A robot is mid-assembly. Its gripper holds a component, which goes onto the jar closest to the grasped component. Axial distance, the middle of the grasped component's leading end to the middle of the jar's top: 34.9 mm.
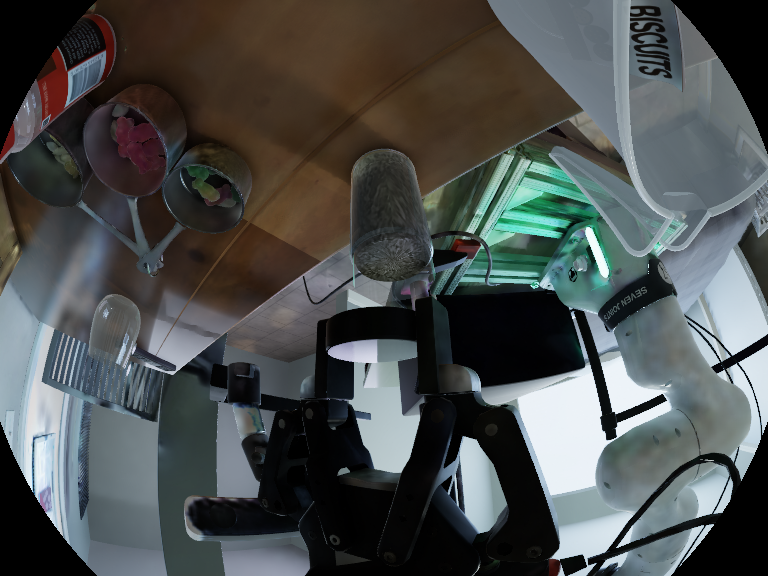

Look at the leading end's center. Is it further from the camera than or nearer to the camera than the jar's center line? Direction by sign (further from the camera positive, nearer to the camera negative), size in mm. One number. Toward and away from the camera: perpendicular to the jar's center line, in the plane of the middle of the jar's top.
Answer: -1
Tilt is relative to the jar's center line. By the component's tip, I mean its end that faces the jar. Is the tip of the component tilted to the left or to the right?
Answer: The tip is tilted to the right.
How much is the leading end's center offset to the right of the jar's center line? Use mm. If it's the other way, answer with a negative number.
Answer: -10
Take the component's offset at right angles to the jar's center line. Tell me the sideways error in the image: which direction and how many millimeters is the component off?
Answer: Left, 10 mm
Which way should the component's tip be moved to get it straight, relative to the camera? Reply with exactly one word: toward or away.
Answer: away
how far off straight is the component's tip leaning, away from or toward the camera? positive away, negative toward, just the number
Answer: -5°
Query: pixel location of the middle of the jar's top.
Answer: (392, 261)
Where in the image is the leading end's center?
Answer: (377, 325)
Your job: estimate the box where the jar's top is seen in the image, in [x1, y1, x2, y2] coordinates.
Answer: [355, 237, 429, 281]
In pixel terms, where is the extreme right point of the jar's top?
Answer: (429, 259)
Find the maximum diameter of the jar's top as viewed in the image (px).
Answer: 74
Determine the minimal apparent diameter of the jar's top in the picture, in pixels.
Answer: 44
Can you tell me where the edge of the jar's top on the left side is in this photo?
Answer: (355, 264)
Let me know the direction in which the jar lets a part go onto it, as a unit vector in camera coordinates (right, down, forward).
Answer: [-0.07, -0.85, 0.52]
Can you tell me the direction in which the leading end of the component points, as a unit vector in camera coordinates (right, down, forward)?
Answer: [-0.04, -0.89, 0.45]
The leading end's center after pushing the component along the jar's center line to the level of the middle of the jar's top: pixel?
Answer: (373, 262)
